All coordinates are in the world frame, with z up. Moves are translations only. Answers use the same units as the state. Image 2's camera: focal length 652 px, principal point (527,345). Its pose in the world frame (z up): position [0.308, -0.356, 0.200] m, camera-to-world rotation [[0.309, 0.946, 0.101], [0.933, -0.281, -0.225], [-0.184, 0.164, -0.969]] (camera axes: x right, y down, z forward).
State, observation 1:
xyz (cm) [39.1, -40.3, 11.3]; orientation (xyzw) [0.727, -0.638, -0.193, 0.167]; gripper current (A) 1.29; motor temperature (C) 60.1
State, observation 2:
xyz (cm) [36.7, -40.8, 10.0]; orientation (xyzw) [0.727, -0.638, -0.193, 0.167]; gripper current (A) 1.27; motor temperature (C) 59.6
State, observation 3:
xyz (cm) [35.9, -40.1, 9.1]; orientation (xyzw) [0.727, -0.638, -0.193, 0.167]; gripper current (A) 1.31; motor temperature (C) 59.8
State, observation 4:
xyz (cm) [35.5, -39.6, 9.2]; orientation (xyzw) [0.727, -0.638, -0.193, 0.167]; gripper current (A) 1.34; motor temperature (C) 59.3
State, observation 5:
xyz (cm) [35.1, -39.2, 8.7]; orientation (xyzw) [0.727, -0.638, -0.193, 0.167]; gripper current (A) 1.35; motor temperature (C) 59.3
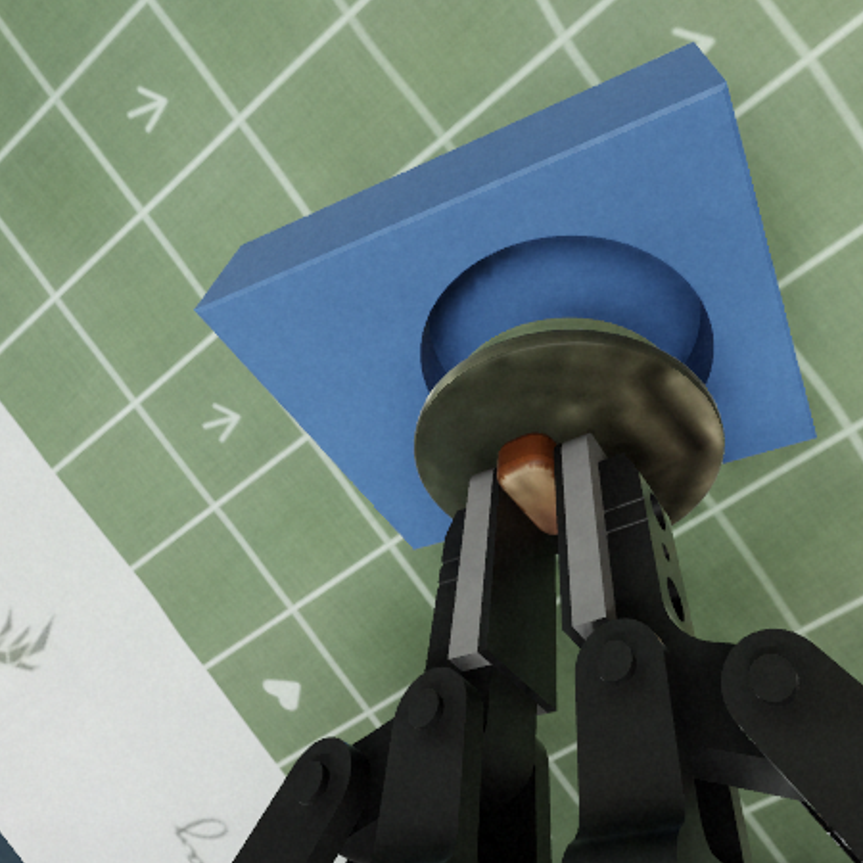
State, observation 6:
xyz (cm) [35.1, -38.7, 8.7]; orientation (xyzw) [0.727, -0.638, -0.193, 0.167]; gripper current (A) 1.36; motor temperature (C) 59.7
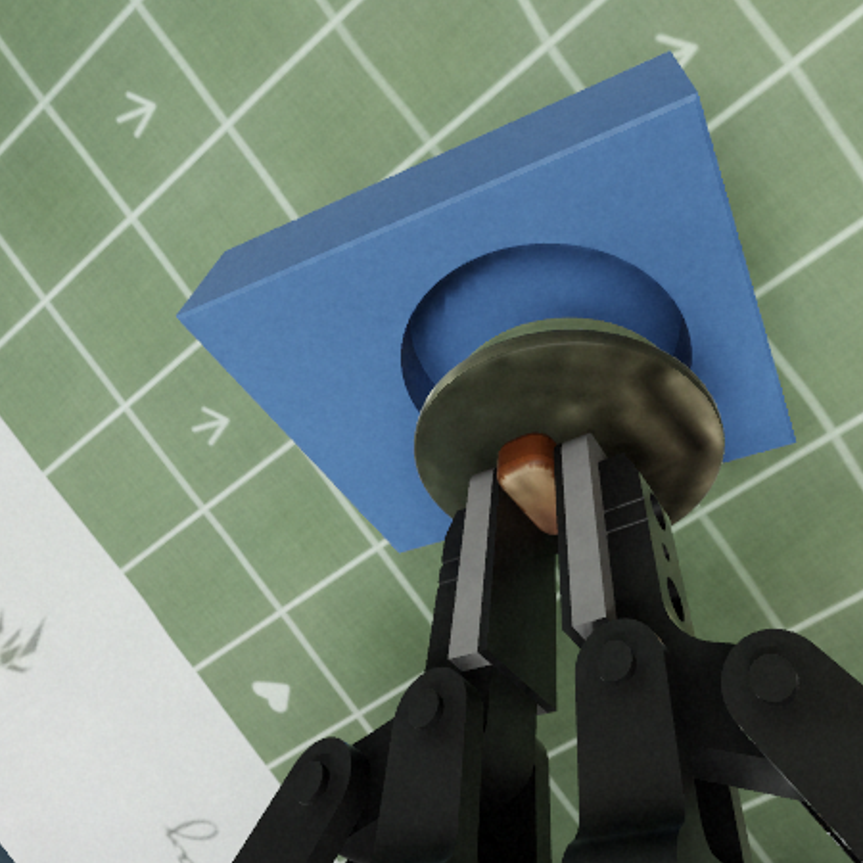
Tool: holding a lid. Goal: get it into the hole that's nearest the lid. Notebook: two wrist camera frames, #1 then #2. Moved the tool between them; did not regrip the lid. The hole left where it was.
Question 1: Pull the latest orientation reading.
[0.727, -0.638, -0.193, 0.167]
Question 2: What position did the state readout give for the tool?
[35.1, -38.7, 8.7]
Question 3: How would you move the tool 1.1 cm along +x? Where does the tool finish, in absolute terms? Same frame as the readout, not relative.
[36.2, -38.7, 8.7]
